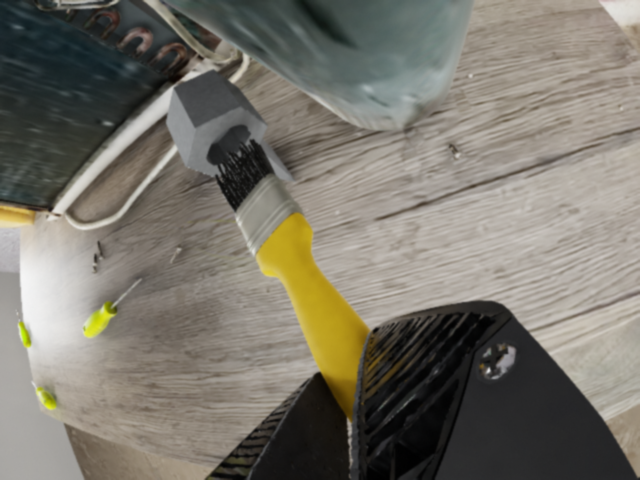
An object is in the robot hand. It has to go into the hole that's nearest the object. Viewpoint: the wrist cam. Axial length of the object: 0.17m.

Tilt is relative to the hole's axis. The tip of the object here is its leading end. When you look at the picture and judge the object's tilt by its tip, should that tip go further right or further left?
The tip should go further left.
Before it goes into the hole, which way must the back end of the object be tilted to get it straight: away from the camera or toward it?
The back end must be tilted 18° away from the camera.
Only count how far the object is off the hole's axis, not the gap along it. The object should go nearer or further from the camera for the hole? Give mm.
Further, 5 mm.
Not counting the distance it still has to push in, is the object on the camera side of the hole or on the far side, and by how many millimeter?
On the camera side, 5 mm.
